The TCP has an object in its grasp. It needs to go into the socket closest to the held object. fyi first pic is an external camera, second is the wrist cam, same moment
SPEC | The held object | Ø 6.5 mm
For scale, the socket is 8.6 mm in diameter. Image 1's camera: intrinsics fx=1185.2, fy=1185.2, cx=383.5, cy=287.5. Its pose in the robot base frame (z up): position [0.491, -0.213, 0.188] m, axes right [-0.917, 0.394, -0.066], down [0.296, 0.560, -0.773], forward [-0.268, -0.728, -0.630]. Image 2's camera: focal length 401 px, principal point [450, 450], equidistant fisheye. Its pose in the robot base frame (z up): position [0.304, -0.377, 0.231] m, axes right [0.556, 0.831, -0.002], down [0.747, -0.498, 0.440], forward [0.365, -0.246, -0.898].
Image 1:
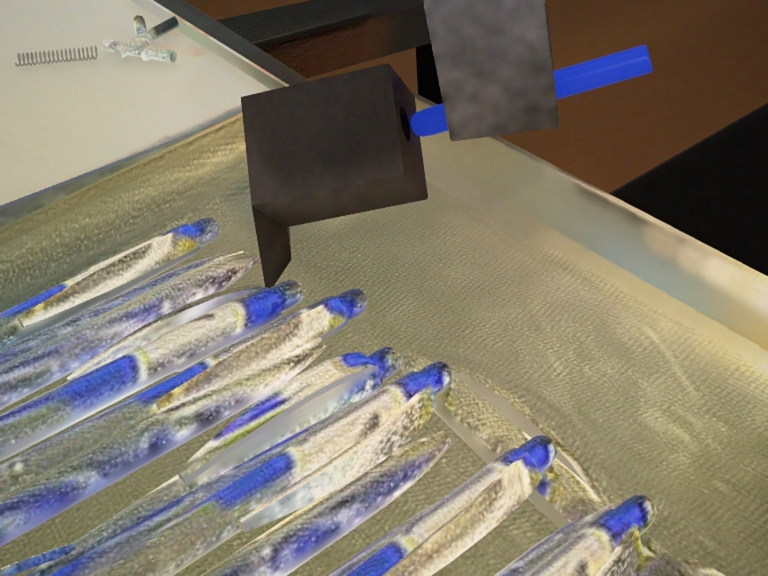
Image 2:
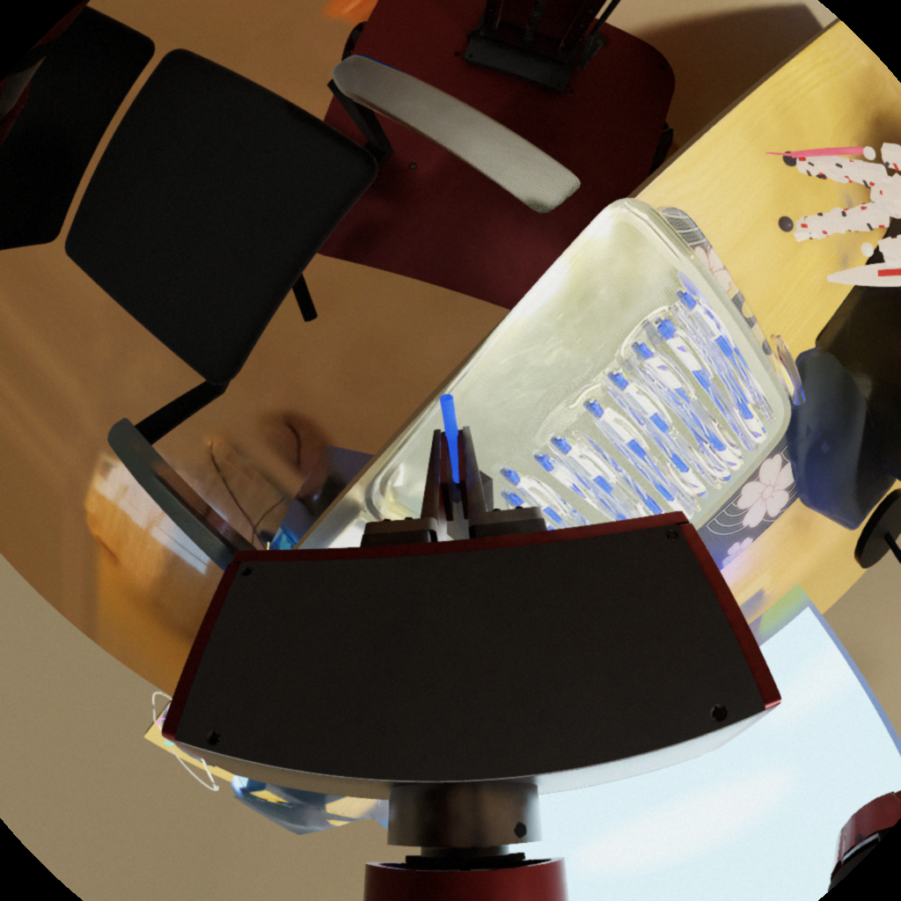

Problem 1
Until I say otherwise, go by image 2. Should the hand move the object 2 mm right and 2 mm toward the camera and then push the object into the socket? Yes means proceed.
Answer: No. Tilt the object's tail end 4° away from the camera, pivoting on its leading end. Then make that move, and push it straight in.
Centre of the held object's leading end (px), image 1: [412, 126]
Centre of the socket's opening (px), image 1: [405, 123]
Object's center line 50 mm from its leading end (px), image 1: [622, 65]
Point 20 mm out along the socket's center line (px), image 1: [488, 105]
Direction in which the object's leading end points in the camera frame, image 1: [-0.93, 0.23, 0.27]
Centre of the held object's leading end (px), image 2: [458, 480]
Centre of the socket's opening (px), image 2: [463, 484]
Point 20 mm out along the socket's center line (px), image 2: [460, 456]
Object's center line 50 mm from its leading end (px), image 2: [448, 408]
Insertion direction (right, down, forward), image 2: [0.10, 0.77, 0.63]
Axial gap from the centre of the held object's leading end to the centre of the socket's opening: 1 mm
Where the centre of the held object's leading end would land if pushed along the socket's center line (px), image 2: [459, 482]
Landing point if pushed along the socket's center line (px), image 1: [408, 127]
